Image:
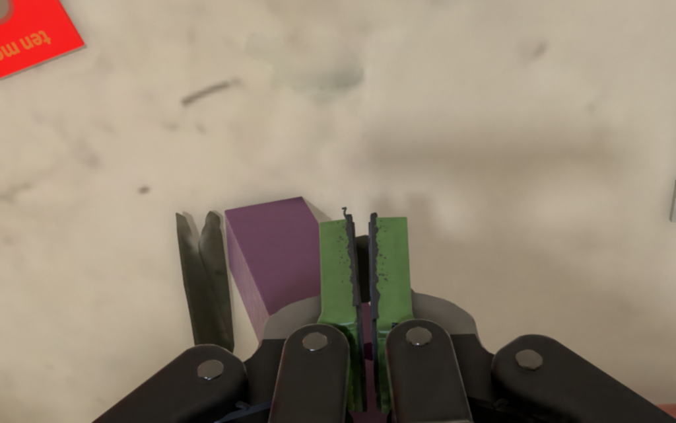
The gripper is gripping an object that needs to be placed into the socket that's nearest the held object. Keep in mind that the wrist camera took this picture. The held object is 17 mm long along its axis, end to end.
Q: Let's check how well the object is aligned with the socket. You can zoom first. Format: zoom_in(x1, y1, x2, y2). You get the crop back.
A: zoom_in(260, 190, 460, 390)
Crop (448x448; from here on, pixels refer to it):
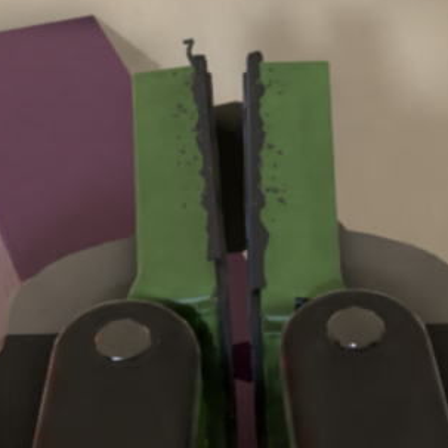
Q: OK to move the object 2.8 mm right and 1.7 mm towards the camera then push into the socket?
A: Not yet. Swing the object's rear end 7° towards the camera, pivoting on its leading end. Then make that move, and push it straight in.
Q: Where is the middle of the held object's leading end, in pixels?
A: [230, 245]
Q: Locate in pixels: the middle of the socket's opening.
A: [249, 361]
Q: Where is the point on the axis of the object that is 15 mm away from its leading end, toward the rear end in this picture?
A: [235, 126]
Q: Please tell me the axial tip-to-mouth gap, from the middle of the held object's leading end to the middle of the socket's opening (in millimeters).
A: 15.7 mm
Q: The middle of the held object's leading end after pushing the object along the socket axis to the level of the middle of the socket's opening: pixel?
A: [225, 349]
